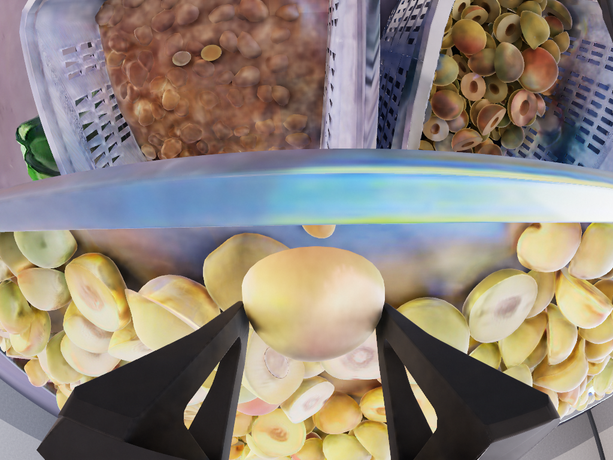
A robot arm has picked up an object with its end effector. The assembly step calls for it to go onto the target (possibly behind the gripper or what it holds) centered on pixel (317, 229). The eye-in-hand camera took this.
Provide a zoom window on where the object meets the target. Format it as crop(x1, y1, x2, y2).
crop(200, 160, 440, 400)
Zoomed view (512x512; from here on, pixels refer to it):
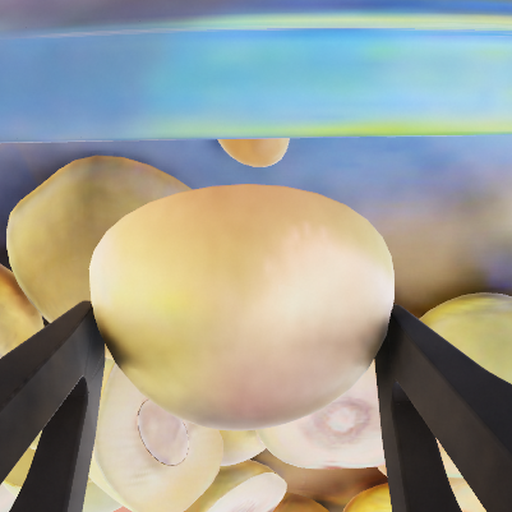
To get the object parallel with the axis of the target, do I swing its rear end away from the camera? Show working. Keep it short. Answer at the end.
Leading end at (243, 287)
20 mm back along its center line: (243, 385)
If it were straight, that would be at (243, 381)
The difference has a component of 5.0 px away from the camera
At about 3.01 px/mm, that's 5.0 / 3.01 = 1.7 mm
Its rear end leans asin(1.7 / 20) = 5° that way, so its leading end points towards the camera
Answer: No
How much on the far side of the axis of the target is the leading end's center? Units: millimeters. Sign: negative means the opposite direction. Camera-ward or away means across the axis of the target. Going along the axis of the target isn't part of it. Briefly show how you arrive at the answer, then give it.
Leading end at (243, 287), target at (251, 147)
Gap along the axis ≈ 46.4 mm
Pushed straight on, it lands at (243, 134)
Its miss has a component of 12.8 px towards the camera
Scale that way ≈ 3.3 px/mm
Offset = 12.8 / 3.3 = 3.9 mm
Answer: -3.9
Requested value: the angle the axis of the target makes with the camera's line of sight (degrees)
38°
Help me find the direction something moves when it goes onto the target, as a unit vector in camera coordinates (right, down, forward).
[0.02, -0.62, 0.78]
